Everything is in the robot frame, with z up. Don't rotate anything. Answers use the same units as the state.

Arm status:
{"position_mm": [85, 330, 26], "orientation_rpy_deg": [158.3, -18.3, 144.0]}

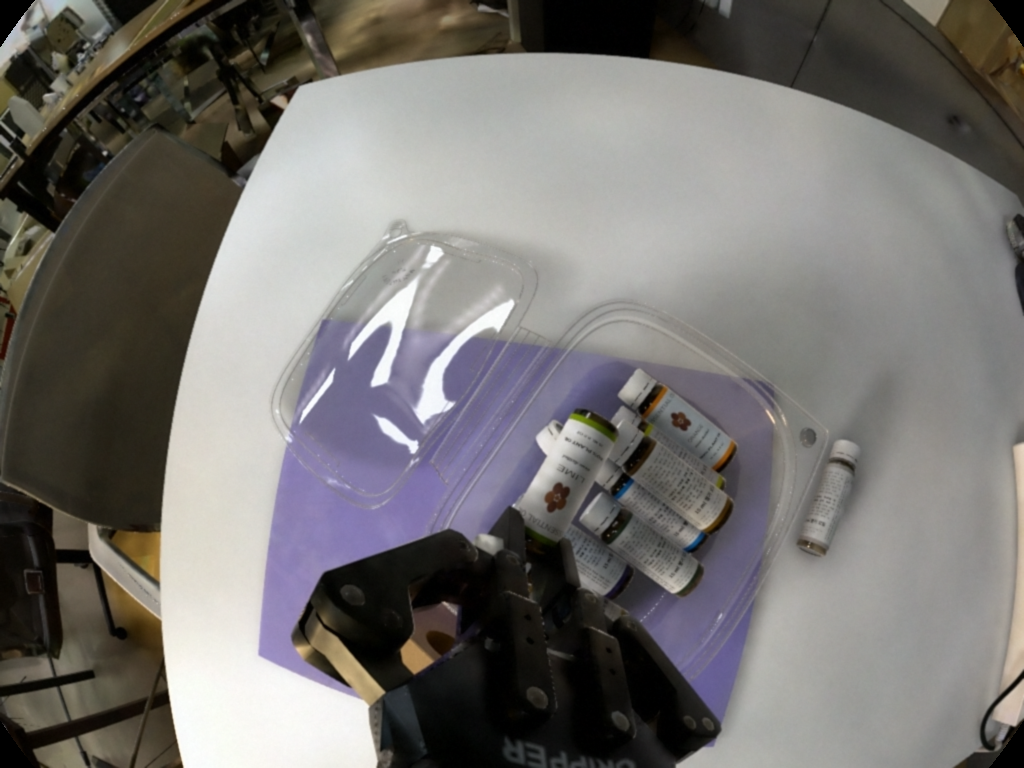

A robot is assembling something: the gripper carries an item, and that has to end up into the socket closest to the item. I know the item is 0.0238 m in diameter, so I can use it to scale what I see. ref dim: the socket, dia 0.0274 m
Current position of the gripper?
[85, 330, 26]
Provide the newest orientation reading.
[158.3, -18.3, 144.0]
